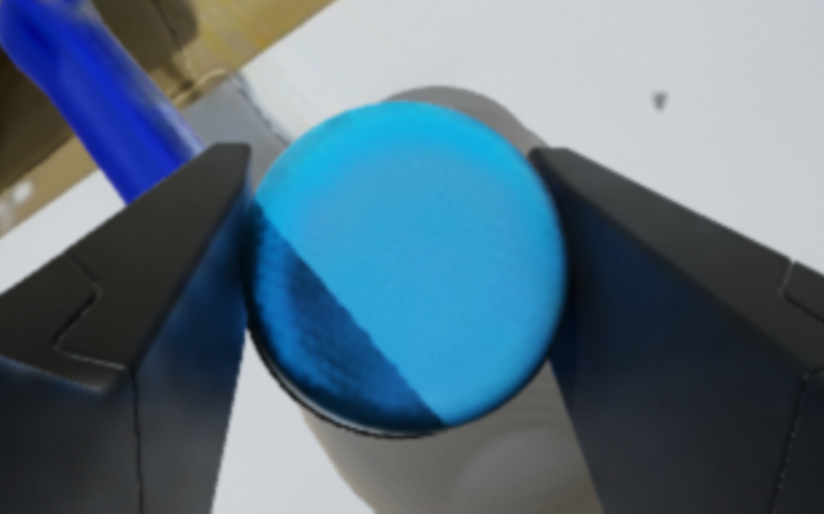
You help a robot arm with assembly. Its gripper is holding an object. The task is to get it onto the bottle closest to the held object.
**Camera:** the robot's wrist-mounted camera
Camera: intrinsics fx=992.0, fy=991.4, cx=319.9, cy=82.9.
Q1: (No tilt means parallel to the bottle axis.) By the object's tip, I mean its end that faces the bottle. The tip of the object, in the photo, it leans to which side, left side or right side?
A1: left
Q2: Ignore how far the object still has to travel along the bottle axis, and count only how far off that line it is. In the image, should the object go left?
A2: No
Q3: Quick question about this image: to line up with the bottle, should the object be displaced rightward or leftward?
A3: It should be displaced rightward.
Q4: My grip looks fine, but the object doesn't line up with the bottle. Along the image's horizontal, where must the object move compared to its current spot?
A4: To the right of it.
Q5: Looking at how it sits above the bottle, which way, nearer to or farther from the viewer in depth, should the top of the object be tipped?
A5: Away from the viewer
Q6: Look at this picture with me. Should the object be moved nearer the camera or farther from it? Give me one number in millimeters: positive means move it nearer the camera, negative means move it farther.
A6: -14.6 mm
